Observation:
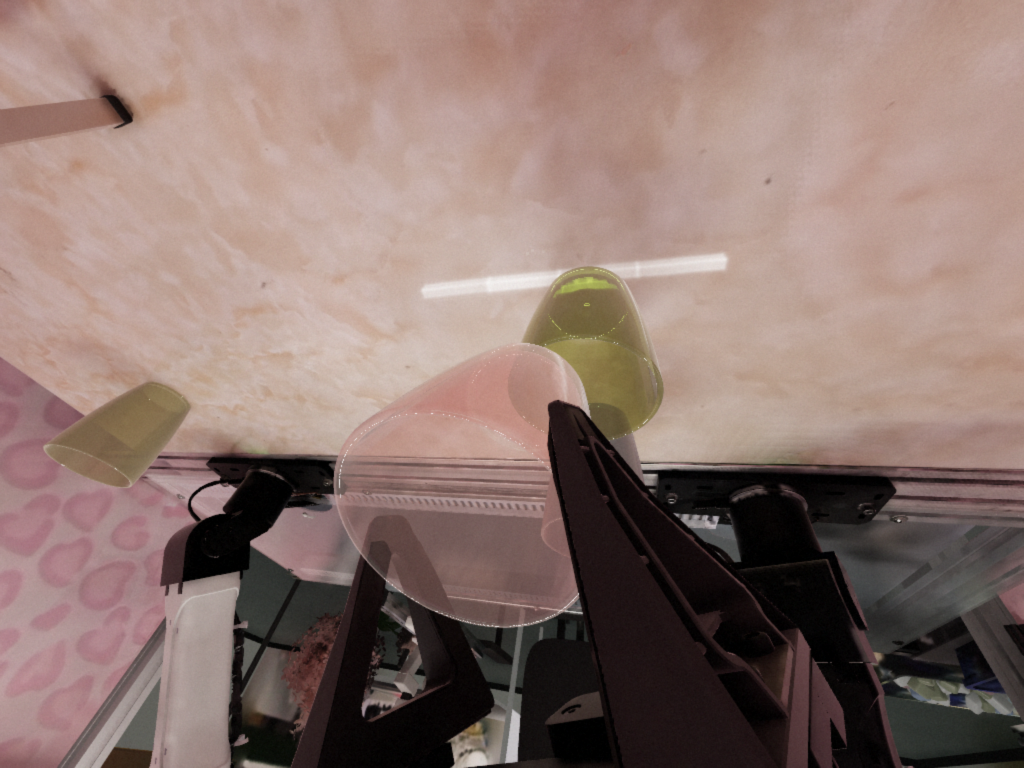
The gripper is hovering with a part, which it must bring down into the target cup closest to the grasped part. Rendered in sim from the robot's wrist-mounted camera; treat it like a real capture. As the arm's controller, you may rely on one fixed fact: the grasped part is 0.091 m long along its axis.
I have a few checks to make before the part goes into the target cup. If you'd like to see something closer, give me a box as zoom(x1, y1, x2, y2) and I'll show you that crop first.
zoom(380, 260, 820, 700)
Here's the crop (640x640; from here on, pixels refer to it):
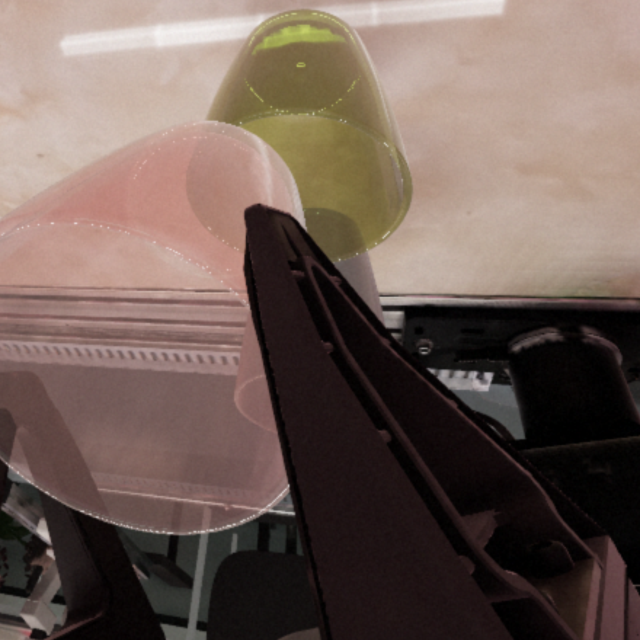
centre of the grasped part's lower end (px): (211,203)
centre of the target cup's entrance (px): (294,198)
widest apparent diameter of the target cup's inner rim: 212 px
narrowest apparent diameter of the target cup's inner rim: 145 px
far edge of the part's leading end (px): (202,274)
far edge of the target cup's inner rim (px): (282,261)
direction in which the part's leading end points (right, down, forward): [0.27, -0.40, 0.88]
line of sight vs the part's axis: 30°
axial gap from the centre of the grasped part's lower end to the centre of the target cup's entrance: 16.2 mm
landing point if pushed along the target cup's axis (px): (217,171)
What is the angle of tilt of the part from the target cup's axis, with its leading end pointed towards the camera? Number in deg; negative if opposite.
-20
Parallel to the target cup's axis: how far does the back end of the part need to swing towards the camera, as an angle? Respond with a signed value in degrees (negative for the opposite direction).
-20
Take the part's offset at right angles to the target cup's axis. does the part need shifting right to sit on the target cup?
yes
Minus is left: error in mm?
-29.2 mm
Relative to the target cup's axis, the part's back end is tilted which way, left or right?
left
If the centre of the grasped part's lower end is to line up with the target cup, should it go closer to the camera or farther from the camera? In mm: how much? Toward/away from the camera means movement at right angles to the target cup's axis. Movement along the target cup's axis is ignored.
farther, 9.5 mm
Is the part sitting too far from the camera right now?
No
